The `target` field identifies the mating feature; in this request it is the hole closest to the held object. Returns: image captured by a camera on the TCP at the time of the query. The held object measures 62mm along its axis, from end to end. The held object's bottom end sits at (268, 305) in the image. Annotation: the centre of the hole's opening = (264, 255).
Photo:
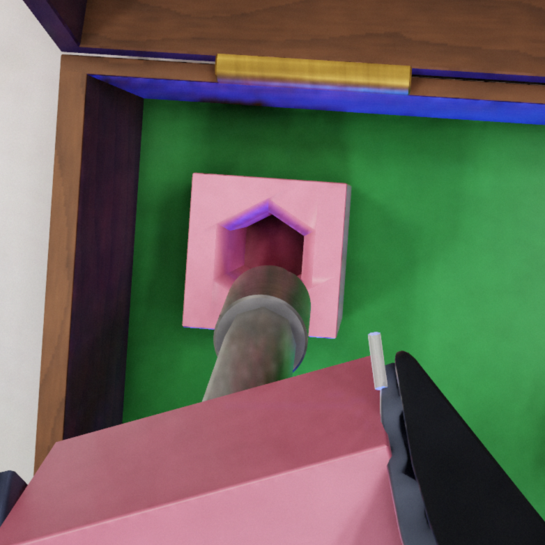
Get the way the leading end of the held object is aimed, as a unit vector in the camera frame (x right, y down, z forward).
[0.00, -0.20, 0.98]
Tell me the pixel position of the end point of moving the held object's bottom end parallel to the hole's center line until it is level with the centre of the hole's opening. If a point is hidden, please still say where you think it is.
(289, 284)
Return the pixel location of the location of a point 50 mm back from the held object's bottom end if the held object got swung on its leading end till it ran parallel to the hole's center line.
(198, 375)
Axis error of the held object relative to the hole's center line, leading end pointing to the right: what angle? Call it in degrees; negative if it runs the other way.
-2
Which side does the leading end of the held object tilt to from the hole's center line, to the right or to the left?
left
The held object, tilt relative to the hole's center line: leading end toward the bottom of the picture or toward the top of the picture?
up
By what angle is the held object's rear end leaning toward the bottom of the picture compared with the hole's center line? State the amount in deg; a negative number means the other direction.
+11
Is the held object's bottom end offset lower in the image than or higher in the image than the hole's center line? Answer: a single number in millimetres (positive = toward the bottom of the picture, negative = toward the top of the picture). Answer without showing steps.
+5
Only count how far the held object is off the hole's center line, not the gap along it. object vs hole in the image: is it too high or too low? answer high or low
low
